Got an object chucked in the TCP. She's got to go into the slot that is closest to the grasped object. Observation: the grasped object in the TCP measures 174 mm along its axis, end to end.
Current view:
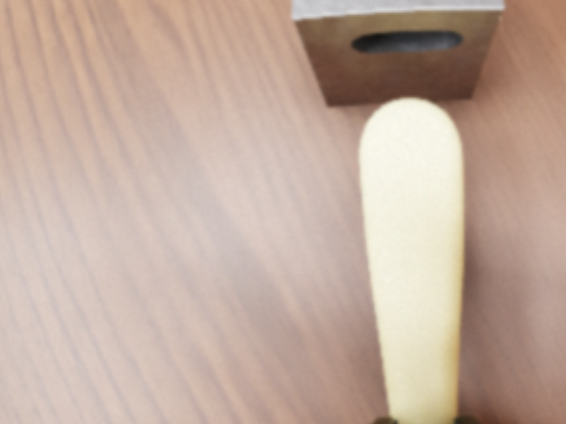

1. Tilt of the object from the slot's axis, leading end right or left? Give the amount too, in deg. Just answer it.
right, 0.6°
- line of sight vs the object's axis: 64.0°

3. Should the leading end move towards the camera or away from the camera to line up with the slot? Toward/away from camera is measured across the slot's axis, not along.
towards
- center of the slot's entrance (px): (407, 41)
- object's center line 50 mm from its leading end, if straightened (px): (423, 325)
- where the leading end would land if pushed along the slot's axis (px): (405, 68)
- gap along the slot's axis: 8.2 mm
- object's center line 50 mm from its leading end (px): (420, 326)
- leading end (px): (407, 100)

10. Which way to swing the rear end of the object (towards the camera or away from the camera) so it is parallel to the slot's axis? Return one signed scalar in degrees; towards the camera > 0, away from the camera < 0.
-3.9

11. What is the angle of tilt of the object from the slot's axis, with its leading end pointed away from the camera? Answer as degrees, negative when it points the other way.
3.9
